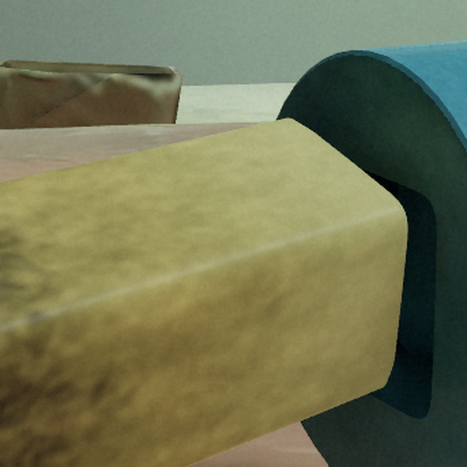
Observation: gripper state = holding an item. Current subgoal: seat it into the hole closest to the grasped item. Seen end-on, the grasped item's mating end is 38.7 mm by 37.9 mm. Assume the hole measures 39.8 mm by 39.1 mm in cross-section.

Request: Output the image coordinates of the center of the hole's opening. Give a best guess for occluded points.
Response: (370, 285)
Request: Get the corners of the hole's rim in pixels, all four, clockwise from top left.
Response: (313, 150), (438, 198), (431, 428), (310, 362)
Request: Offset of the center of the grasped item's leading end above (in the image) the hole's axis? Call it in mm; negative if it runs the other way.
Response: 6.8
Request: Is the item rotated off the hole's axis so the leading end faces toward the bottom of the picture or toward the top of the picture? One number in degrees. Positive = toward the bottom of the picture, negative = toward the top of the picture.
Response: -7
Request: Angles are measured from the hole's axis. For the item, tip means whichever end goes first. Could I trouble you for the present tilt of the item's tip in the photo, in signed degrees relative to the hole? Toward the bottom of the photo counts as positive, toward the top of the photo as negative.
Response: -7°
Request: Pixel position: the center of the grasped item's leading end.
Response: (345, 248)
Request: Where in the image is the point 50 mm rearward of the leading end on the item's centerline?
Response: (82, 330)
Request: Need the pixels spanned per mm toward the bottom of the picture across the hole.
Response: 5.8
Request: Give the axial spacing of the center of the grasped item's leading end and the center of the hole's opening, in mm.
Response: 4.8 mm
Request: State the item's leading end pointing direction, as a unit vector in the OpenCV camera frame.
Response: [0.78, -0.24, 0.57]
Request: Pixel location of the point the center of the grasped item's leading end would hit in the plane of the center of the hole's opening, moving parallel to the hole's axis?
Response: (369, 245)
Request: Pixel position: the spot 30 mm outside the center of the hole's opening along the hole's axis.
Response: (216, 311)
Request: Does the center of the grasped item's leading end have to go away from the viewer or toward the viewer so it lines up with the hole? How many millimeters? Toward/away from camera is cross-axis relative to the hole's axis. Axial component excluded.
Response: away, 1.8 mm
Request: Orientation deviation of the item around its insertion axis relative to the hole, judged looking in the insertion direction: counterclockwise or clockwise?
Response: clockwise
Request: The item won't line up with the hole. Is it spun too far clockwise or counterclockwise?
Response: It's spun 16° too far clockwise.
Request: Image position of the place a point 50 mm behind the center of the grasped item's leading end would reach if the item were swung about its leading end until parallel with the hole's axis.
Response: (74, 291)
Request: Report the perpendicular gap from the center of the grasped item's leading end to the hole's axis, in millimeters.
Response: 7.1 mm
